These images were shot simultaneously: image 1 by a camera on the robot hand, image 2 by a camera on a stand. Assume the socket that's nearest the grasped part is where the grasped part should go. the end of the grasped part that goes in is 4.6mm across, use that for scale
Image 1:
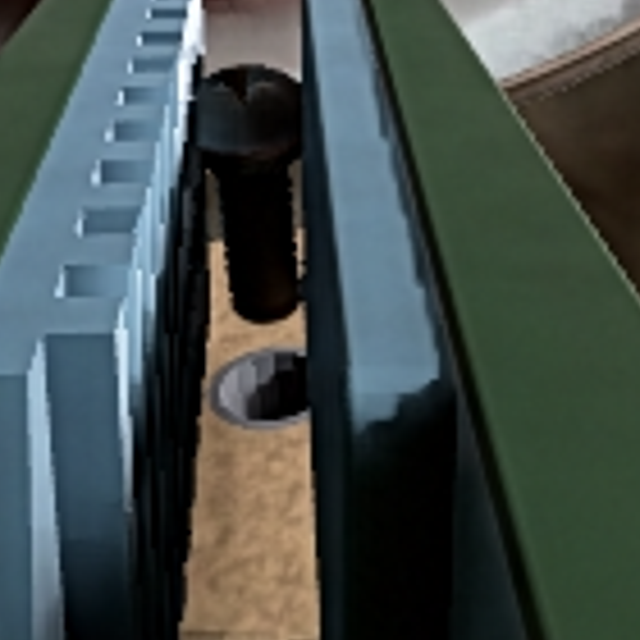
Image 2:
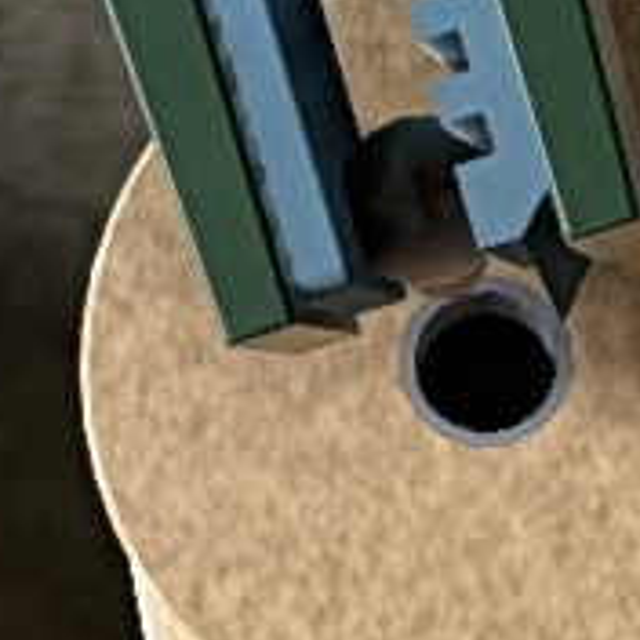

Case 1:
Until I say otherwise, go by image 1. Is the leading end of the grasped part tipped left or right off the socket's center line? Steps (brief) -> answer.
Leading end at [266, 304]
10 mm back along its center line: [251, 171]
If it were straight, that would be at [246, 165]
The difference has a component of 4.4 px right
At about 16.47 px/mm, that's 4.4 / 16.47 = 0.3 mm
Its rear end leans asin(0.3 / 10) = 2° that way, so its leading end points left
Final answer: Left

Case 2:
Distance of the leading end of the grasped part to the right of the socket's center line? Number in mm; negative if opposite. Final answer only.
+0.3

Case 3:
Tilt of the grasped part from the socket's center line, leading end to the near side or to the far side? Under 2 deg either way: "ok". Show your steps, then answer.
If it were straight, the grasped part would be seen about 57° from end-on
It's seen about 53° from end-on
Its rear end leans 57 - 53 = 4° to the near side, so its leading end points to the far side
Final answer: Far side

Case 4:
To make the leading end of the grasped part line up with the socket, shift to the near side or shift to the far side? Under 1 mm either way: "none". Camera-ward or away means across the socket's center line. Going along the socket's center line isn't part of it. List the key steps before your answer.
Leading end at [266, 304], socket at [273, 385]
Gap along the axis ≈ 9.7 mm
Pushed straight in, it lands at [284, 428]
Its miss has a component of 43.4 px to the near side
Scale that way ≈ 9.11 px/mm
Offset = 43.4 / 9.11 = 4.8 mm
Final answer: Far side
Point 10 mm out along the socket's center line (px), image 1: [255, 262]
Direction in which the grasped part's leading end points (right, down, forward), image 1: [0.09, 0.90, 0.44]
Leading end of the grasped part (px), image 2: [444, 258]
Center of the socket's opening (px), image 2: [485, 361]
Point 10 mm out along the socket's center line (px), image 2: [483, 340]
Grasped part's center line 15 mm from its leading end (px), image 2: [421, 195]
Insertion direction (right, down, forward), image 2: [0.13, 0.10, 0.99]
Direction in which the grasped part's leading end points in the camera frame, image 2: [0.18, 0.17, 0.97]
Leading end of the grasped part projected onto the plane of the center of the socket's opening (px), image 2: [447, 282]
